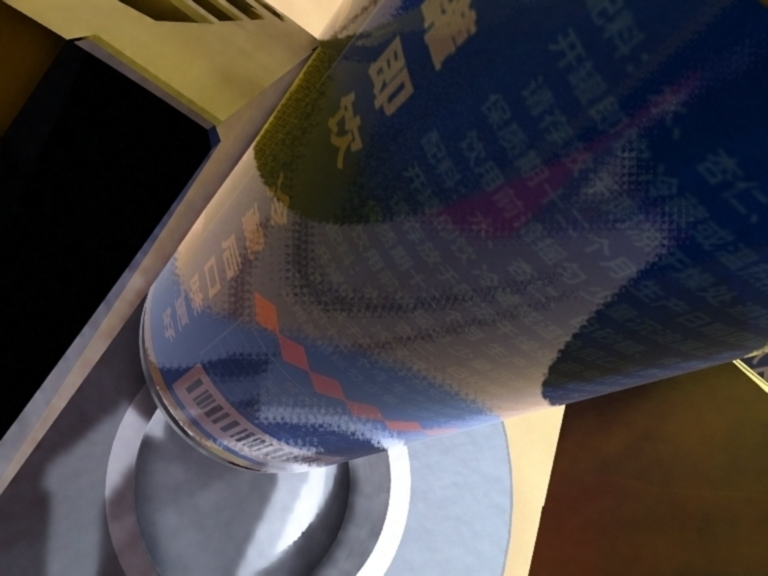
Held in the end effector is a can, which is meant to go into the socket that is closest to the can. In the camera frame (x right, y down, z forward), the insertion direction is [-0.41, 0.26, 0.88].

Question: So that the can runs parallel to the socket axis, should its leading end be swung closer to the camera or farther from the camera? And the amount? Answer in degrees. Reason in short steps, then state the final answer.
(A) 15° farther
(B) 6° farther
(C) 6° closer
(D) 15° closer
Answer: If it were straight, the can would be seen about 19° from end-on
It's seen about 25° from end-on
Its rear end leans 25 - 19 = 6° farther from the camera, so its leading end points closer to the camera
Final answer: B
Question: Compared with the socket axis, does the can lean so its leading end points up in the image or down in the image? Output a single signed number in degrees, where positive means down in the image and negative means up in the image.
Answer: 2
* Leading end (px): (269, 343)
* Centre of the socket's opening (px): (271, 478)
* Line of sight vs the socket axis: 16°
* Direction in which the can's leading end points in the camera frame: [-0.49, 0.31, 0.82]
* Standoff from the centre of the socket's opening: 10.3 mm
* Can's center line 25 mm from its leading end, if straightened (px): (309, 315)
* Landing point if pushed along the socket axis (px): (256, 353)
